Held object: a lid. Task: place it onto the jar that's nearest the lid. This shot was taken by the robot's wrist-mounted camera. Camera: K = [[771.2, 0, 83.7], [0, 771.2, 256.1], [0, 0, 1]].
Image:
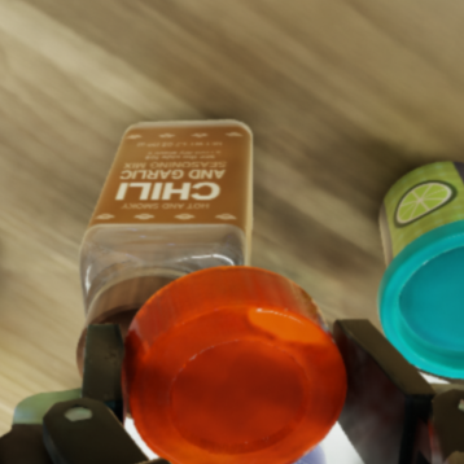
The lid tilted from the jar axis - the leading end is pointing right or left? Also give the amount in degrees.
left, 12 deg

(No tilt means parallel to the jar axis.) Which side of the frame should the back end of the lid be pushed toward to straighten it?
Left

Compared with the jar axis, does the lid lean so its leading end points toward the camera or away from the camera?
away

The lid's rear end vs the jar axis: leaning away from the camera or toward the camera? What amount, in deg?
toward, 6 deg

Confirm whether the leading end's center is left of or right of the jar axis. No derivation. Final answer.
right

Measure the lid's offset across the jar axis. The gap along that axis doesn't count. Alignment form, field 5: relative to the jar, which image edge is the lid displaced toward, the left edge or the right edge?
Right edge

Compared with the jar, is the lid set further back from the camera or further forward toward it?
Further forward

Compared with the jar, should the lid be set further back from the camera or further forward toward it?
Further back
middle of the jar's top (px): [152, 366]
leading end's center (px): [225, 355]
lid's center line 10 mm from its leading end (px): [233, 383]
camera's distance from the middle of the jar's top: 18.5 cm
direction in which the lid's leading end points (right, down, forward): [-0.01, -0.45, 0.89]
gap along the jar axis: 8.5 mm
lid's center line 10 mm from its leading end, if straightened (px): [222, 386]
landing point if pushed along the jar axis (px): [226, 331]
